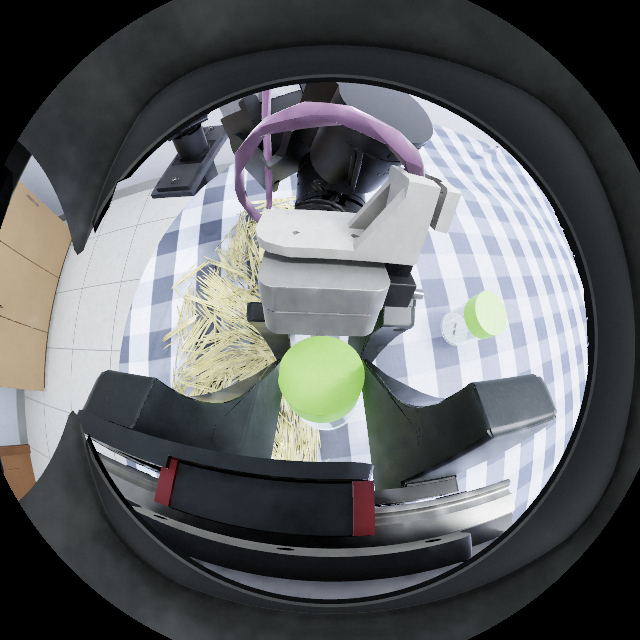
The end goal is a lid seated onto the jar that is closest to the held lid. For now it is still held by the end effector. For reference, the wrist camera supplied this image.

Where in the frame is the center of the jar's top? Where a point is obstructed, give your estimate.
(327, 398)
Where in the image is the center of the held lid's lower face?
(322, 385)
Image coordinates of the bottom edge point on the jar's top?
(327, 430)
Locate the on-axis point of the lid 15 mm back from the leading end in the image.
(321, 377)
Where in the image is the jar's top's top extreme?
(327, 364)
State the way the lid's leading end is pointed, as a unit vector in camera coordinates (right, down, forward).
[0.04, 0.58, 0.81]
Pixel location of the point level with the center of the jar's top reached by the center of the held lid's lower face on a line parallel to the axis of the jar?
(320, 385)
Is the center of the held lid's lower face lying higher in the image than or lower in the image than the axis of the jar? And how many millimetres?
9 mm higher
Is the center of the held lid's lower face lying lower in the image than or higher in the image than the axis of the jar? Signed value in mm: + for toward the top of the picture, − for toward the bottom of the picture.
+9
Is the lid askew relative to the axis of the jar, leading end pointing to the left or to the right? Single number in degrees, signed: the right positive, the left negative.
+5.7
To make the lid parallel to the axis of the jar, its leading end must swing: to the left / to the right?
left
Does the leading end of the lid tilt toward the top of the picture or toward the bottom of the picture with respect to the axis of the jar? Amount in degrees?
20.8 degrees down
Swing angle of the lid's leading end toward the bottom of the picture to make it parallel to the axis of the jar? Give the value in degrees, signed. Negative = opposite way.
-20.8
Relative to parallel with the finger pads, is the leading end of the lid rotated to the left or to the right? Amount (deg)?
0.2 degrees left
